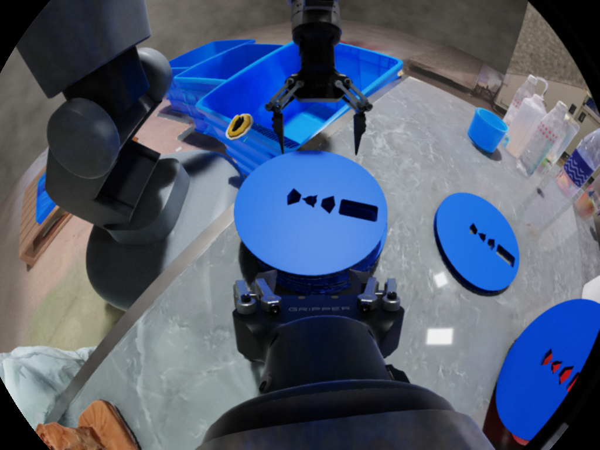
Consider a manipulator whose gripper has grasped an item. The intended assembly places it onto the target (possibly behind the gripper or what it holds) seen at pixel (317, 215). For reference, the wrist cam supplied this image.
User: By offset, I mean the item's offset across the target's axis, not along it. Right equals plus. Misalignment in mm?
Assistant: -8.0 mm

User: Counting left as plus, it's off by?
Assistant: 8.0 mm
